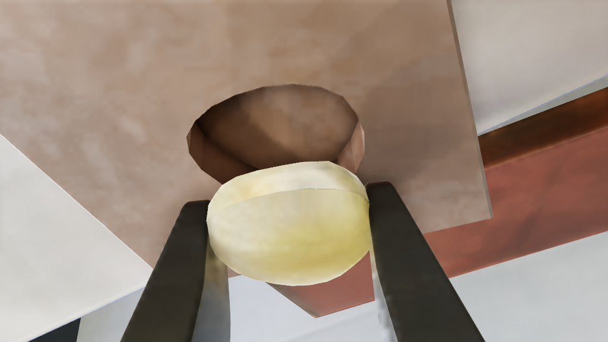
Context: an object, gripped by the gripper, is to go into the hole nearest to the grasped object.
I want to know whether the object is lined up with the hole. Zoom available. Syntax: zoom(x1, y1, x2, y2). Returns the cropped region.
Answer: zoom(120, 2, 460, 342)
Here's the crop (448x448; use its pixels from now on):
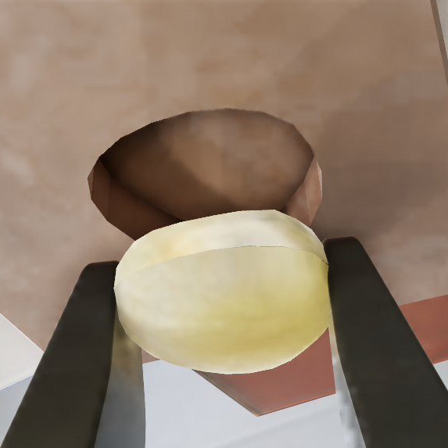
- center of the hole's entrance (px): (215, 201)
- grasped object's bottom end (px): (233, 256)
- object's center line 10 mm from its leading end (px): (239, 337)
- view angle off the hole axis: 50°
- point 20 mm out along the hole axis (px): (222, 350)
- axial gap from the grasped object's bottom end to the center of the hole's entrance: 5.1 mm
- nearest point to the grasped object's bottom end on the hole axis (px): (217, 235)
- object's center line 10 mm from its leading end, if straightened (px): (237, 329)
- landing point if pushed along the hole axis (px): (231, 223)
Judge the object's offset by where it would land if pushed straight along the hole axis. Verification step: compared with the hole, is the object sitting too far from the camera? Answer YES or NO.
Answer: YES
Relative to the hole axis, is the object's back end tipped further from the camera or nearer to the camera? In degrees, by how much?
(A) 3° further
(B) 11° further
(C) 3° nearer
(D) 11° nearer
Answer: B
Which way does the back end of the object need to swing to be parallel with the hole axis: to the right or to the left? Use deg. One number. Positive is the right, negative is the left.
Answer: -1
